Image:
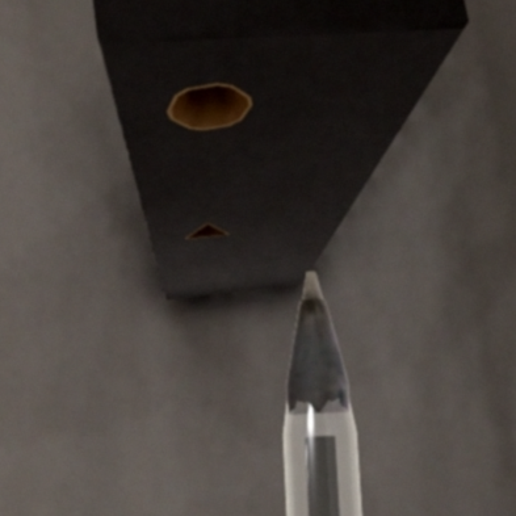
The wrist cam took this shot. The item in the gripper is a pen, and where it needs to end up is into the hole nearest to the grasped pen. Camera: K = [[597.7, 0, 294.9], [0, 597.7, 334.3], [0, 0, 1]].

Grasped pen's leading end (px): (311, 272)
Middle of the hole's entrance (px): (210, 108)
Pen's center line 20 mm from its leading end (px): (321, 461)
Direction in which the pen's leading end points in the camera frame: [-0.05, -0.99, 0.13]
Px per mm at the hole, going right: 8.4
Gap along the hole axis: 22.5 mm
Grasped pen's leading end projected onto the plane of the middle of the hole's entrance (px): (279, 81)

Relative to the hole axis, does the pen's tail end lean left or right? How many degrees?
Left, 6°

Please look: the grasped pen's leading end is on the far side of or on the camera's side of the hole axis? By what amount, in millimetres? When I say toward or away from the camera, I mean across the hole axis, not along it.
Camera's side, 3.4 mm

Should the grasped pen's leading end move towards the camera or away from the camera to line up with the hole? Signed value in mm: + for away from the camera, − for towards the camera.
+3.4

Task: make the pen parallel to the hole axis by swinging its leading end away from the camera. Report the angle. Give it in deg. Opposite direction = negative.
+1

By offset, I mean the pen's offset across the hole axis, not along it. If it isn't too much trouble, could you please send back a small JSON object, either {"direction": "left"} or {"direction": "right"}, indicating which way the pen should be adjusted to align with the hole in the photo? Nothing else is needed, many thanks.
{"direction": "left"}

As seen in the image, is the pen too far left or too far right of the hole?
Too far right
